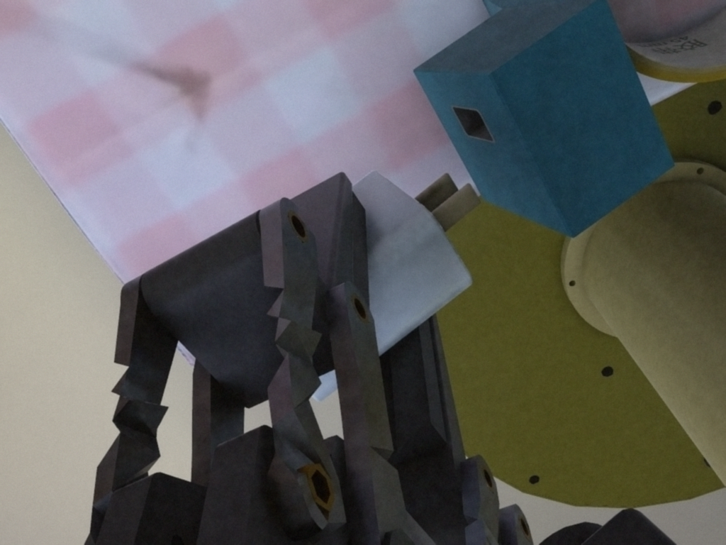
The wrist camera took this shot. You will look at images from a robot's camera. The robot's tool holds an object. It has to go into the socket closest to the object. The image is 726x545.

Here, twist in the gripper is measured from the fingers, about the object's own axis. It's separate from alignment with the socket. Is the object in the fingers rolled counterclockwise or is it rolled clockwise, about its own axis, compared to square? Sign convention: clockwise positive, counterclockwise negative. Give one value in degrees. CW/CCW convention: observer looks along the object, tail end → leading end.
-2.7
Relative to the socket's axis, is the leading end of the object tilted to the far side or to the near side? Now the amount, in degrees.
1.7° to the near side
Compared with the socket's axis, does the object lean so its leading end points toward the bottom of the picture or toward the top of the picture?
up
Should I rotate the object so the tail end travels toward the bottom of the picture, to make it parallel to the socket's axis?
no
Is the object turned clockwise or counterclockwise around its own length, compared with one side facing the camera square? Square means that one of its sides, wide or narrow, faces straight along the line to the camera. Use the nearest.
clockwise
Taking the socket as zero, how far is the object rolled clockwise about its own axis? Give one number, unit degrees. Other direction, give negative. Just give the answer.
4.7
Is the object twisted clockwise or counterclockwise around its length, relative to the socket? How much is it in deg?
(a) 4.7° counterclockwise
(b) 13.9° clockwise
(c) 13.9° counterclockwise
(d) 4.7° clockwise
d
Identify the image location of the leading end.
[464, 186]
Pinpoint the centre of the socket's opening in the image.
[472, 123]
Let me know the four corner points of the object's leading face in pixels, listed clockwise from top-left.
[447, 170], [470, 182], [482, 203], [459, 189]
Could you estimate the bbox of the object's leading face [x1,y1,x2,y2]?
[447, 170, 482, 203]
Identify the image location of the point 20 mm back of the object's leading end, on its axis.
[405, 231]
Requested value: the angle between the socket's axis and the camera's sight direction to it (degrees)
72.3
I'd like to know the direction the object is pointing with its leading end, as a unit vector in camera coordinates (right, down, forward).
[0.80, -0.60, 0.04]
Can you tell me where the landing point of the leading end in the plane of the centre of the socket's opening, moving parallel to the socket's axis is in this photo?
[499, 162]
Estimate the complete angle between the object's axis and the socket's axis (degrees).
2.6
